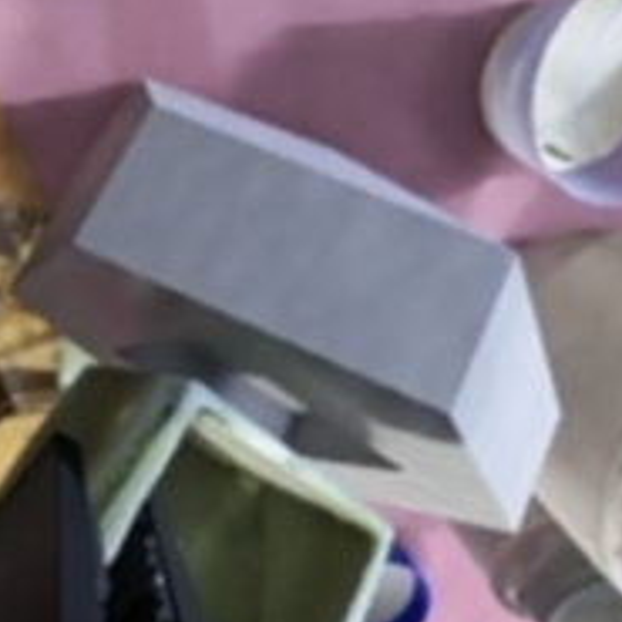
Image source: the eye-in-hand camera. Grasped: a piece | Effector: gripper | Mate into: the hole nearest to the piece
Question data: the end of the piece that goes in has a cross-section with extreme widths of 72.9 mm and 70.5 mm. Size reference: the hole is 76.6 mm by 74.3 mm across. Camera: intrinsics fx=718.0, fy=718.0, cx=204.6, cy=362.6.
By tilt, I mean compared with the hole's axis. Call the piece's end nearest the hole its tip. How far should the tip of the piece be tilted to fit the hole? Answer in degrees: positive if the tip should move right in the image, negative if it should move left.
-4°
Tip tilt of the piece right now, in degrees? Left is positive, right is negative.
-4°
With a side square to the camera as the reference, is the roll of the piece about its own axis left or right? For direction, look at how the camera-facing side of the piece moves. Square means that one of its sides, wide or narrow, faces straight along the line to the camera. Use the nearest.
Right
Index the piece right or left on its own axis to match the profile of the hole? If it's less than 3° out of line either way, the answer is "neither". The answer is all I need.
Left
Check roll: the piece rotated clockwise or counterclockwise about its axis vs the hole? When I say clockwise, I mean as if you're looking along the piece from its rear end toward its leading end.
Clockwise
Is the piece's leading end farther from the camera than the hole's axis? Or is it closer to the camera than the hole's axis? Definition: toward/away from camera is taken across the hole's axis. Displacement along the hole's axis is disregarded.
Closer
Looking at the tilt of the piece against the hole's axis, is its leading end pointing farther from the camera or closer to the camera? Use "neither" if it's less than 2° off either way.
neither
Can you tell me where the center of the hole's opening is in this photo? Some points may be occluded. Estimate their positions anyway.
[244, 406]
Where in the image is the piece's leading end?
[230, 437]
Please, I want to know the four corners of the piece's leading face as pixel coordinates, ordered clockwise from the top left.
[82, 357], [194, 374], [404, 532], [253, 477]
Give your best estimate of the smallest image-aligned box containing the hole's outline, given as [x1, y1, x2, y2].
[104, 333, 415, 476]
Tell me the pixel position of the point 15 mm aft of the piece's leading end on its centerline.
[201, 488]
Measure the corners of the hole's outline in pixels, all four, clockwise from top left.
[104, 348], [193, 333], [415, 476], [278, 453]
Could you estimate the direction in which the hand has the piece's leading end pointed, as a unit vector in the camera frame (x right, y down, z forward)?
[0.51, -0.83, 0.22]
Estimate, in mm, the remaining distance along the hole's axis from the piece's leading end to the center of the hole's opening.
15.3 mm
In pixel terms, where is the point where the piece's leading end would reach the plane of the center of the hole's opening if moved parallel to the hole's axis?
[256, 386]
